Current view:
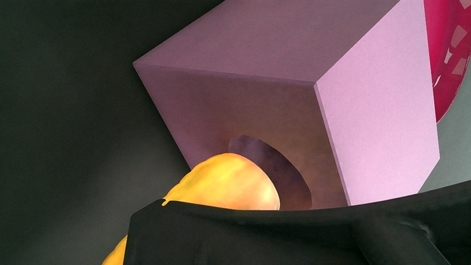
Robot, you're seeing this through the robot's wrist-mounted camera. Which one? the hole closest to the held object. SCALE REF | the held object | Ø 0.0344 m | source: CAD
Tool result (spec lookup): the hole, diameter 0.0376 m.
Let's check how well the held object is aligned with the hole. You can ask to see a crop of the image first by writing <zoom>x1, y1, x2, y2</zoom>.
<zoom>190, 70, 360, 240</zoom>
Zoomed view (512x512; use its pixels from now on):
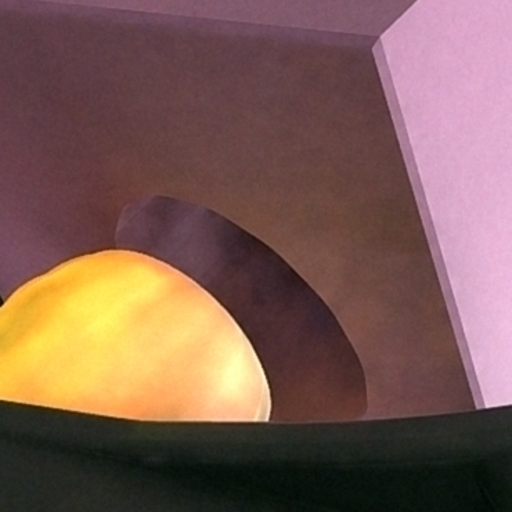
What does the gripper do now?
Tilt the held object's rear end 13° toward the camera, pivoting on its leading end. Shift the held object 3.3 mm right and 3.3 mm away from the camera. Then slide it straight in.
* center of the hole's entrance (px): [233, 321]
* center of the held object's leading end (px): [211, 303]
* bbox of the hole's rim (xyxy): [115, 195, 366, 437]
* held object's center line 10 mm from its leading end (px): [151, 364]
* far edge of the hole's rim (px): [189, 366]
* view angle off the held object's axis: 76°
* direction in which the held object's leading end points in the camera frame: [0.69, -0.67, 0.26]
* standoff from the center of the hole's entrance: 2.0 mm
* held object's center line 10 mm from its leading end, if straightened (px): [155, 360]
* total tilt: 13°
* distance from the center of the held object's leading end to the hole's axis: 4.7 mm
